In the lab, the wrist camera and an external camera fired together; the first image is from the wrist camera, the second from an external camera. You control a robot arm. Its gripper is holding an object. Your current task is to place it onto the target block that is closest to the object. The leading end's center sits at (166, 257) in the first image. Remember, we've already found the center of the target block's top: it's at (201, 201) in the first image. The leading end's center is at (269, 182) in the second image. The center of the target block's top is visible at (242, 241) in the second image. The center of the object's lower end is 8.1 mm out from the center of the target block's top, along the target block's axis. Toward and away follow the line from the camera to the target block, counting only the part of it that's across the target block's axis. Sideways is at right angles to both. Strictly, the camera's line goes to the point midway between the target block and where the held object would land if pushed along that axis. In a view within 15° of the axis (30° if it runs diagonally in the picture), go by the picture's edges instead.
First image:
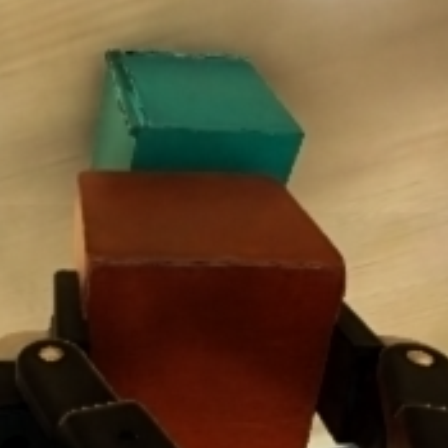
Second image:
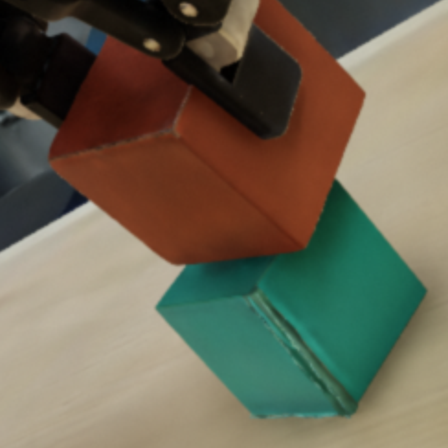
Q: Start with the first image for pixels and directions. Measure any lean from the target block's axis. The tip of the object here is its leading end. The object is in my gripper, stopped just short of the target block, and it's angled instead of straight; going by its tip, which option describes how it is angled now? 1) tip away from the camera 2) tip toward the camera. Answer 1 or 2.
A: 1

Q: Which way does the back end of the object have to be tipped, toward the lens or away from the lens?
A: Away from the lens

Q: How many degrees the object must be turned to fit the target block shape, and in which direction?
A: 4° clockwise

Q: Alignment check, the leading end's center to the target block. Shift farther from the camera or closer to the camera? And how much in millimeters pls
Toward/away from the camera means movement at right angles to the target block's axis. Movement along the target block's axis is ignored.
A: 6 mm closer

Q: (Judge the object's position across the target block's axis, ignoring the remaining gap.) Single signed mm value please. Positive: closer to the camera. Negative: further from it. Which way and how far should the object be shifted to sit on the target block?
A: 6

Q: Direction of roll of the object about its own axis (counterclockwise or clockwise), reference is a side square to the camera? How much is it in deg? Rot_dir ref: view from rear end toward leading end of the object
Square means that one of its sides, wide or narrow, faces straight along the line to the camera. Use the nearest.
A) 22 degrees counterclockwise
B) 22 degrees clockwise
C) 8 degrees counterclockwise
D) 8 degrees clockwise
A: B
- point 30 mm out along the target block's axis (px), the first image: (237, 275)
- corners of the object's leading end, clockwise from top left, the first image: (76, 168), (274, 172), (246, 336), (69, 332)
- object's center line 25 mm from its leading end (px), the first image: (182, 306)
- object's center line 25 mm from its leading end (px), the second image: (208, 126)
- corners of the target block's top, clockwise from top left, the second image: (236, 197), (337, 171), (250, 294), (151, 308)
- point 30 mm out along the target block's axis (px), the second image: (171, 161)
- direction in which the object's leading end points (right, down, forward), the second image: [0.65, 0.56, 0.52]
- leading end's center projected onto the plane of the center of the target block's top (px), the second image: (287, 204)
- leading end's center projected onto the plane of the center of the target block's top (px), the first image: (159, 238)
